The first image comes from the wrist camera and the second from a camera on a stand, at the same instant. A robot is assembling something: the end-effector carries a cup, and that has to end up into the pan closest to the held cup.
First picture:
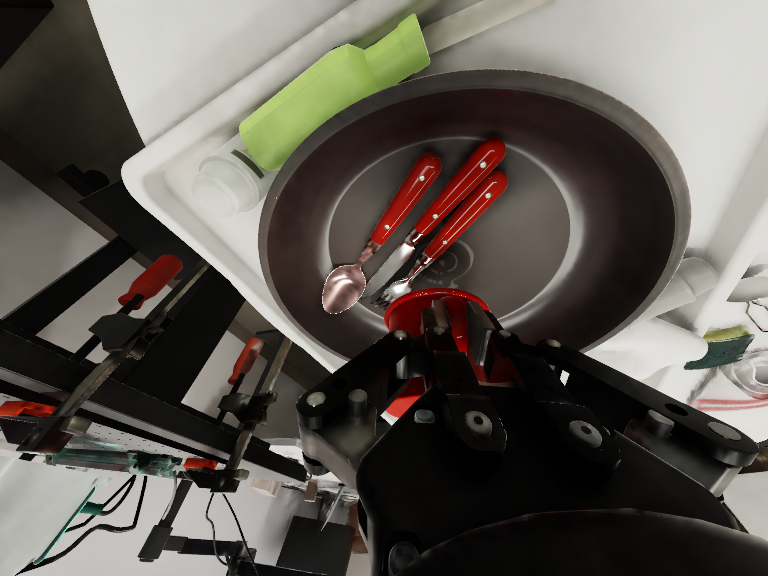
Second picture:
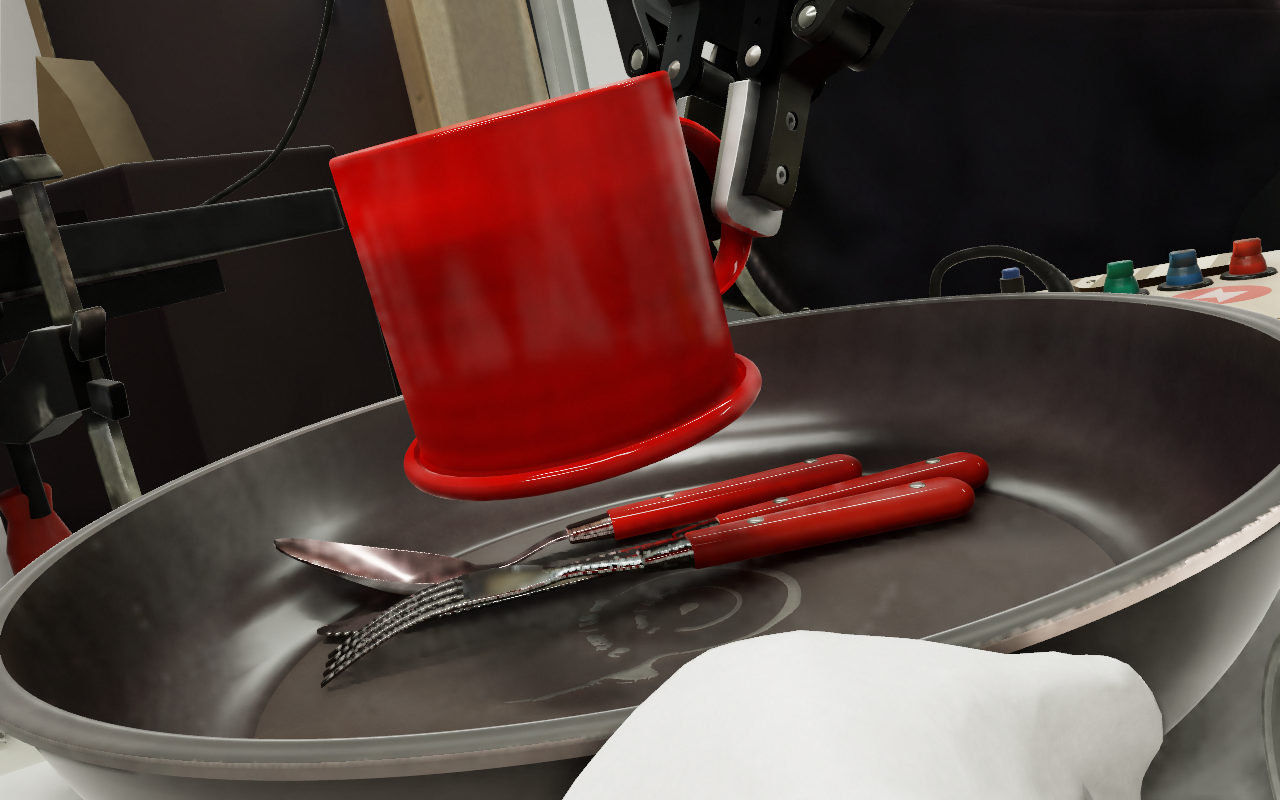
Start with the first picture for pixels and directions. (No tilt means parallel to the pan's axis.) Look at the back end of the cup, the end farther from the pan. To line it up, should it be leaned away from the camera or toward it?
Toward it
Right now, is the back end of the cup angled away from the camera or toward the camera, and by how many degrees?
Away from the camera, 6.1 degrees
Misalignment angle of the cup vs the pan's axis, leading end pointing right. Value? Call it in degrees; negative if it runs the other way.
-0.8
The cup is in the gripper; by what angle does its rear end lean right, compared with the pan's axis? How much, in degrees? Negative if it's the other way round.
0.8
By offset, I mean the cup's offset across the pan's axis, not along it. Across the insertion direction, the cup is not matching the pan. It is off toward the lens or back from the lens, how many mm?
Back from the lens, 13 mm.
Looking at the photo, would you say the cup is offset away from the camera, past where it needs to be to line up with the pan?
Yes
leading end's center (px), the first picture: (435, 317)
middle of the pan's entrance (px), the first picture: (441, 303)
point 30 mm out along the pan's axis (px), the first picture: (442, 331)
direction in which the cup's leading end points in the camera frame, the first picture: [0.08, -0.78, 0.61]
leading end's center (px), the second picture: (586, 426)
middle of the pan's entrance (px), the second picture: (638, 431)
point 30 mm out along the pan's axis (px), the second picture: (615, 319)
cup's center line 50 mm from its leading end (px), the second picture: (532, 235)
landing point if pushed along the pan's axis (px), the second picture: (590, 446)
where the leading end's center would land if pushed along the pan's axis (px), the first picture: (435, 312)
